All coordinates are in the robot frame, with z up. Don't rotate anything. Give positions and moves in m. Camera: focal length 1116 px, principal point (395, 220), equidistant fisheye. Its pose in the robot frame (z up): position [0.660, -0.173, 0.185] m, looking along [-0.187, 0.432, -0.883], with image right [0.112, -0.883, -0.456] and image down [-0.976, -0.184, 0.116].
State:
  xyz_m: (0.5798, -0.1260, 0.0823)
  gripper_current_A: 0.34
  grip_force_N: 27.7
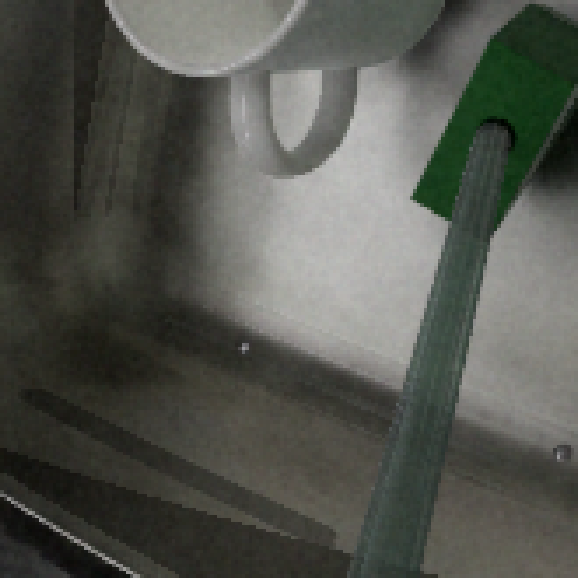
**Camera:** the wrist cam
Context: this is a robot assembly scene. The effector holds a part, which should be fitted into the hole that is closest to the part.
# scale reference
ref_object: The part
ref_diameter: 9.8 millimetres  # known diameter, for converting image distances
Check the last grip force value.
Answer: 27.7 N
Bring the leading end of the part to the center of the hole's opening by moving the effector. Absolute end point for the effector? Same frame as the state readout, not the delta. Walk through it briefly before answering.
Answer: Now at (0.5798, -0.1260, 0.0823)
Move by (0.0008, -0.0001, -0.0026)
x: 0.5798 + 0.0008 = 0.5806
y: -0.1260 - 0.0001 = -0.1261
z: 0.0823 - 0.0026 = 0.0797
Answer: (0.5806, -0.1261, 0.0797)
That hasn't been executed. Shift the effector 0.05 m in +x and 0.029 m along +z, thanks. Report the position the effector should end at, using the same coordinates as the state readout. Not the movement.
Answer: (0.6298, -0.1260, 0.1113)
